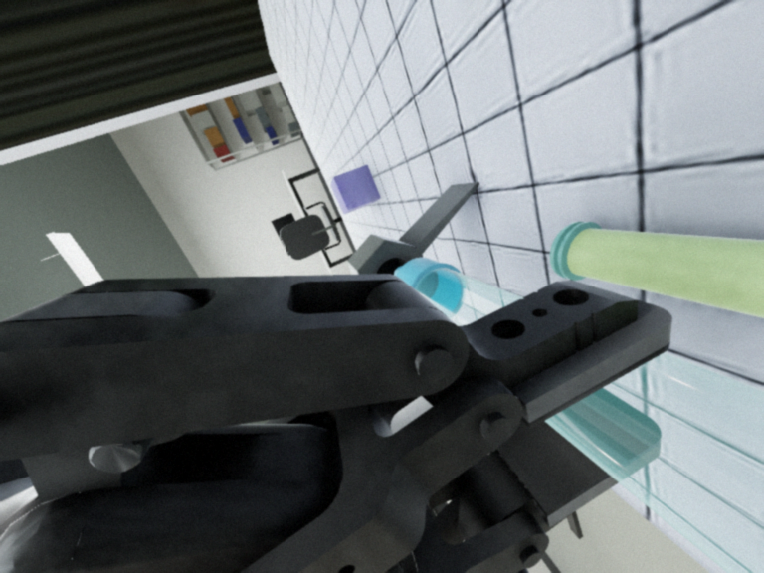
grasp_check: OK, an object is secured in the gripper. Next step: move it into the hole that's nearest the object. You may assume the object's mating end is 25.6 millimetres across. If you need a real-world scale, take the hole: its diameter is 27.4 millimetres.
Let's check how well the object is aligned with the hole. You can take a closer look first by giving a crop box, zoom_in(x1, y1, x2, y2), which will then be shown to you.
zoom_in(350, 230, 490, 370)
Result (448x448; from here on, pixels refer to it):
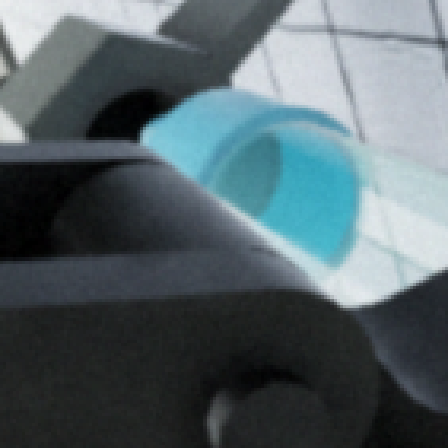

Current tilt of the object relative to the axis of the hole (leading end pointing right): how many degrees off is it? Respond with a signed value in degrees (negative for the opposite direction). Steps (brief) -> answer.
Leading end at [163, 140]
50 mm back along its center line: [290, 215]
If it were straight, that would be at [284, 218]
The difference has a component of 5.7 px right
At about 5.74 px/mm, that's 5.7 / 5.74 = 1.0 mm
Its tail end leans asin(1.0 / 50) = 1° that way, so its leading end points left
=> -1

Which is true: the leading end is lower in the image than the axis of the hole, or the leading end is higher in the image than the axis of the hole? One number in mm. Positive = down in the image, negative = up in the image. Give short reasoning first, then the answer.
Leading end at [163, 140], hole at [143, 152]
Gap along the axis ≈ 4.1 mm
Pushed straight in, it lands at [156, 136]
Its miss has a component of 15.2 px up in the image
Scale that way ≈ 4.55 px/mm
Offset = 15.2 / 4.55 = 3.3 mm
=> -3.3

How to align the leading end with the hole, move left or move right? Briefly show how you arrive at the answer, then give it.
Leading end at [163, 140], hole at [143, 152]
Gap along the axis ≈ 4.1 mm
Pushed straight in, it lands at [156, 136]
Its miss has a component of 13.0 px right
Scale that way ≈ 4.41 px/mm
Offset = 13.0 / 4.41 = 2.9 mm
=> left
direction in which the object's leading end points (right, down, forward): [-0.33, -0.27, 0.90]
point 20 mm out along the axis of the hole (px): [180, 179]
